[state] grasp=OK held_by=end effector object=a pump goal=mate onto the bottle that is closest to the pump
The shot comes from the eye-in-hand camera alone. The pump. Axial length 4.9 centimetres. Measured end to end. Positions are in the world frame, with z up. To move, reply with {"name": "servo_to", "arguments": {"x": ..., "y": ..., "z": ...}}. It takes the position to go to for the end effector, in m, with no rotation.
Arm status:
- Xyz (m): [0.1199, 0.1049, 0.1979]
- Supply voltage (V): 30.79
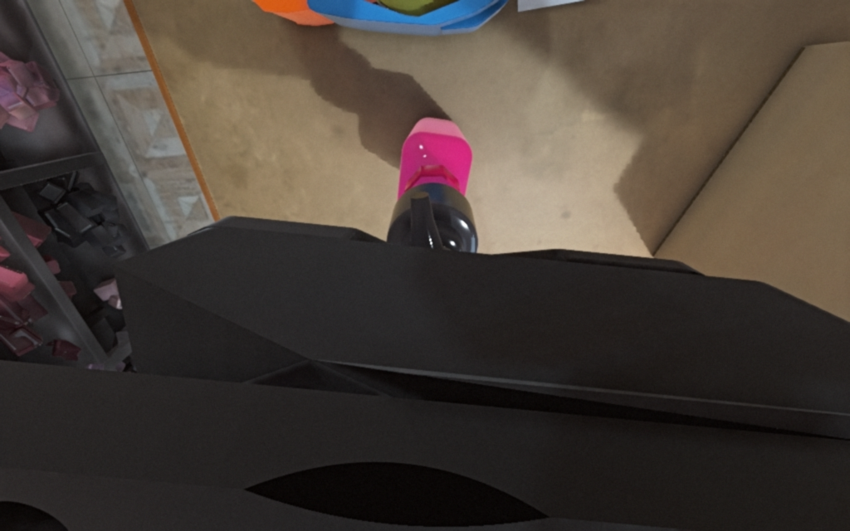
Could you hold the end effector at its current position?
{"name": "servo_to", "arguments": {"x": 0.1199, "y": 0.1049, "z": 0.1979}}
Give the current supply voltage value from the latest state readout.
30.79 V
